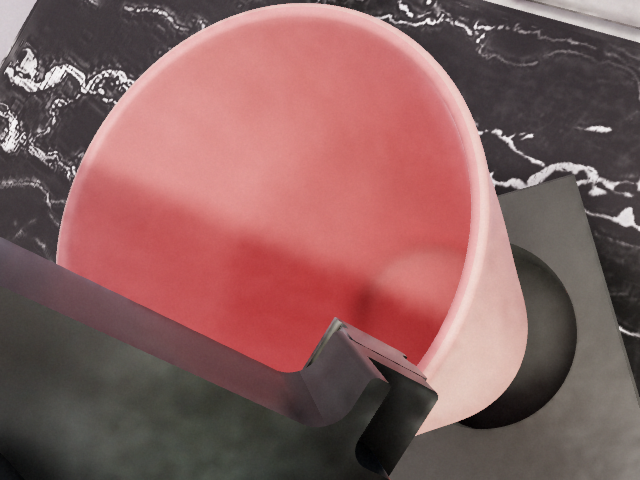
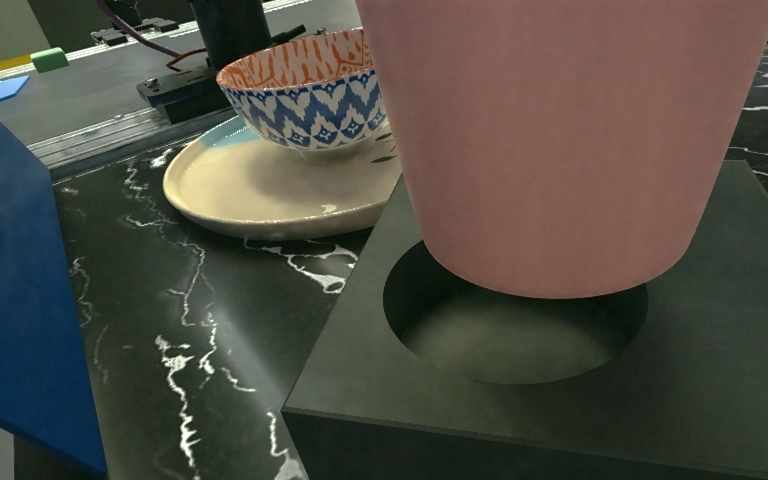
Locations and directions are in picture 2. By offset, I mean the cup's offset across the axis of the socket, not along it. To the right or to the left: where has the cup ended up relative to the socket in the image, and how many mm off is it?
To the right, 9.7 mm
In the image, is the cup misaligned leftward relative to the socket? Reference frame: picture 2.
No
